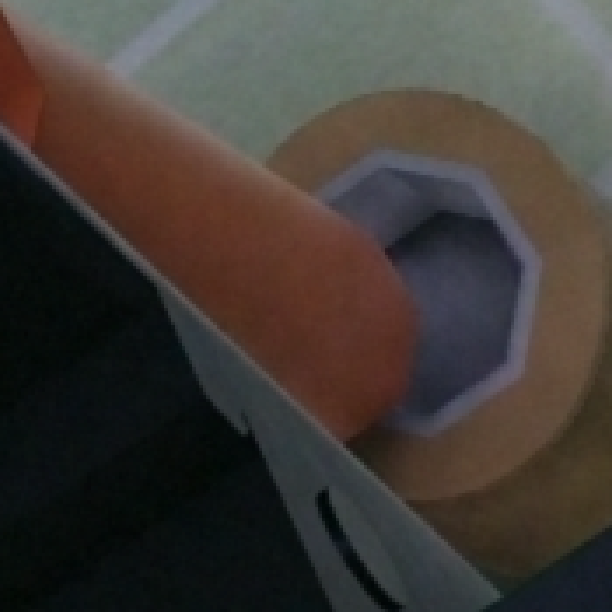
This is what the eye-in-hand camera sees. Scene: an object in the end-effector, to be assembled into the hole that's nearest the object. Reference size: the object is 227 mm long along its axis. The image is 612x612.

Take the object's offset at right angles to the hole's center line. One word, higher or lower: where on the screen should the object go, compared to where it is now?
higher
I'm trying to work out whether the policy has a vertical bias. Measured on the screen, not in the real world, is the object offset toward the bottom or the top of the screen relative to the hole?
Bottom
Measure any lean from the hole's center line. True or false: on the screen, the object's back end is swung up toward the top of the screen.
False
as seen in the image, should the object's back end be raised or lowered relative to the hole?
it should be raised.
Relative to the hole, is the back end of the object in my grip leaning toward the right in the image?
Yes
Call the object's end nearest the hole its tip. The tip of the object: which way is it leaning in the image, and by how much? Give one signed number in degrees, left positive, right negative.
3°
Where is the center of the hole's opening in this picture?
(403, 288)
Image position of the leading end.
(314, 331)
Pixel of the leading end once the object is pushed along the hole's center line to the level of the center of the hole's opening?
(333, 342)
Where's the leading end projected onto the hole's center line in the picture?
(385, 276)
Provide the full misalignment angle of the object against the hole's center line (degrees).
5°
